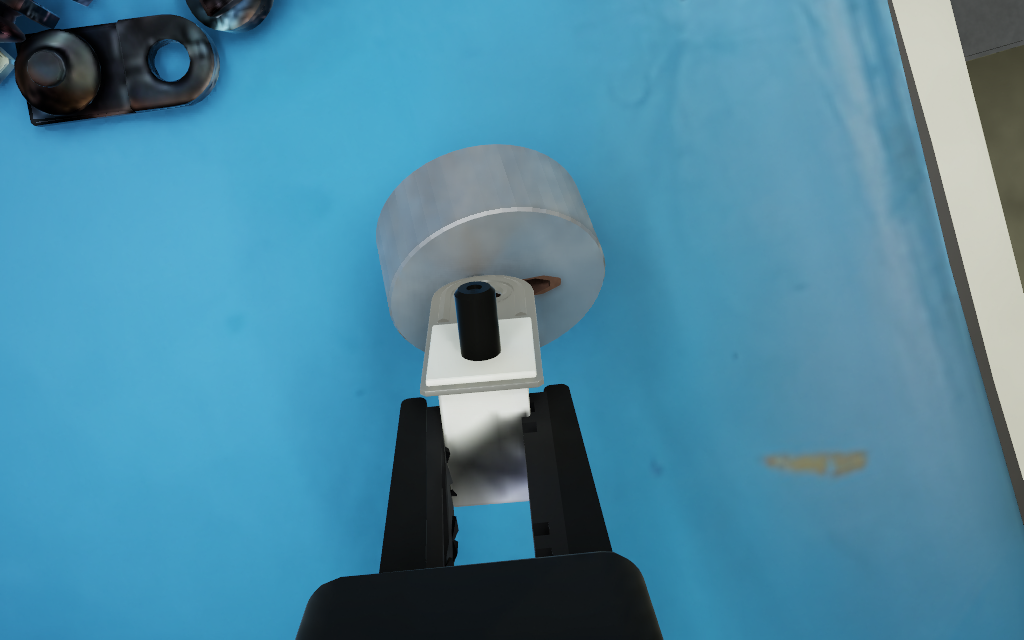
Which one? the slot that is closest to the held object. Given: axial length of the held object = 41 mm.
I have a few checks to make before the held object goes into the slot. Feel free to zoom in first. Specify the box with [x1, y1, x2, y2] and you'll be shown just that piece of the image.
[290, 170, 660, 540]
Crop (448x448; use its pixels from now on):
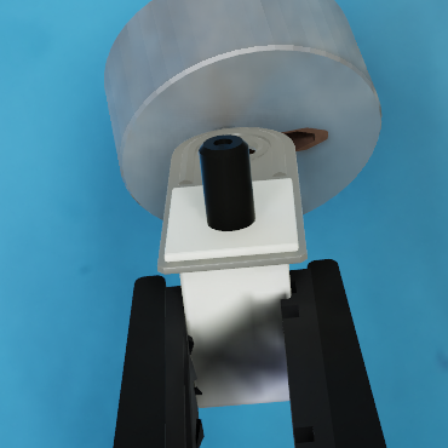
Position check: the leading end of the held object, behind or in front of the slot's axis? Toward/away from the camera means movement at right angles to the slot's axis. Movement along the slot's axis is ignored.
In front
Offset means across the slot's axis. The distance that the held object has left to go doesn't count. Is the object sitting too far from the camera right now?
No
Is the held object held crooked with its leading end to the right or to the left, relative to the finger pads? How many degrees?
1° right
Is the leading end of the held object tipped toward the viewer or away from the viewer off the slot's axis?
Away
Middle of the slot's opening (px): (253, 148)
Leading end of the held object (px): (233, 130)
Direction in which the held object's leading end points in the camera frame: [-0.02, -0.41, 0.91]
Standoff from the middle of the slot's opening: 0.6 mm
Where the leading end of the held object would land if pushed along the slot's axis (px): (232, 127)
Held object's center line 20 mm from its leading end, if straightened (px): (264, 237)
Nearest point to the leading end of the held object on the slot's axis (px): (254, 151)
